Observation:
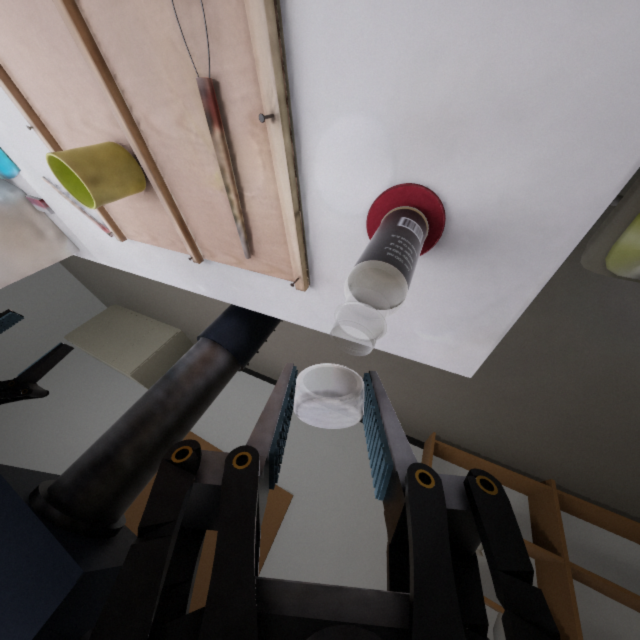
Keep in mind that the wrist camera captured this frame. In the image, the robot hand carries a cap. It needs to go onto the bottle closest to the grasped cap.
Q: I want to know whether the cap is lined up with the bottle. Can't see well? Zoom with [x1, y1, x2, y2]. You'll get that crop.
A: [260, 290, 390, 420]
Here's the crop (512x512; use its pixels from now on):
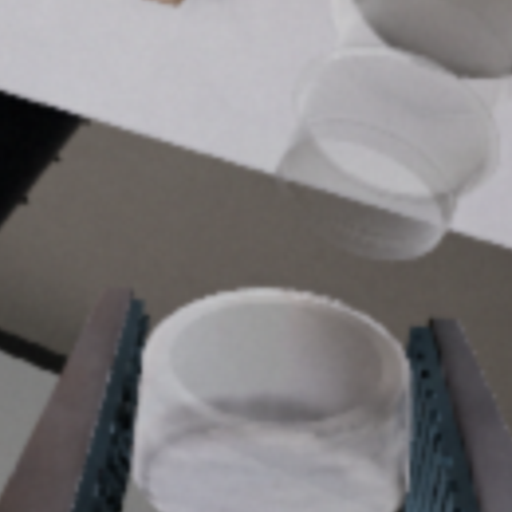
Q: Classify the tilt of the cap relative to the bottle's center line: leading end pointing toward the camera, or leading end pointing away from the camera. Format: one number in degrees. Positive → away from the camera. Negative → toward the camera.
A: 11
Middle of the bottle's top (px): (362, 191)
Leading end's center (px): (275, 367)
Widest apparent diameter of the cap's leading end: 266 px
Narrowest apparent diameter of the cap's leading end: 150 px
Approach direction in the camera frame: [0.43, -0.68, 0.60]
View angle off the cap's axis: 57°
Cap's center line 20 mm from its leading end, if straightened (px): (220, 483)
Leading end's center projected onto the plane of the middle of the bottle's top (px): (357, 194)
